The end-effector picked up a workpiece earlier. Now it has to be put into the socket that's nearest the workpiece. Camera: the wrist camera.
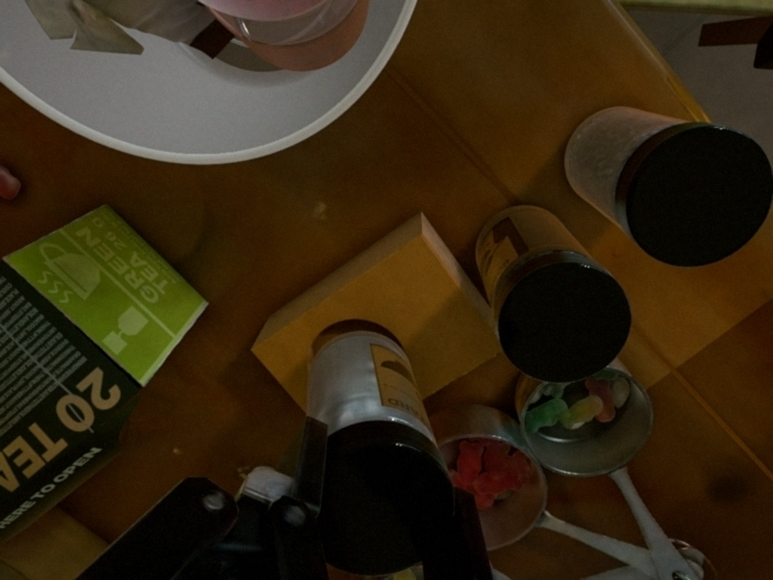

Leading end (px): [360, 377]
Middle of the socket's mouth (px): [356, 364]
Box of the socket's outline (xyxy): [307, 318, 406, 408]
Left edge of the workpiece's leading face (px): [309, 371]
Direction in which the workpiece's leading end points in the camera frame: [-0.10, -0.29, 0.95]
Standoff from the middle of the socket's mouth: 16 mm
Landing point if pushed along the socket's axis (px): [362, 360]
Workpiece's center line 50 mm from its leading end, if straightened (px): [348, 448]
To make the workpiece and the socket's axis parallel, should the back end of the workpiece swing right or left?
Left
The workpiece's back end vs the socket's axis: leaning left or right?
Right
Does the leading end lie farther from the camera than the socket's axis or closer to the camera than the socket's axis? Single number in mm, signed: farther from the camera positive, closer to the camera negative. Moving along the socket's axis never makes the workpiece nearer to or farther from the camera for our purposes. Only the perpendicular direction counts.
-3
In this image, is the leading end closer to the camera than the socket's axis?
Yes
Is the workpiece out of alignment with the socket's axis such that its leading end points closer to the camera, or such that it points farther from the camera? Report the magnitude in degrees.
Farther, 5 degrees
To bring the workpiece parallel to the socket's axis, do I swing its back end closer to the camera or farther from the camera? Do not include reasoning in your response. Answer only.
Farther
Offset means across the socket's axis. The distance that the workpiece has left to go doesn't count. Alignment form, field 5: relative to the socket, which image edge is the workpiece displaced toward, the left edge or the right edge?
Right edge
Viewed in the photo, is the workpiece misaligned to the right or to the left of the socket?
Right
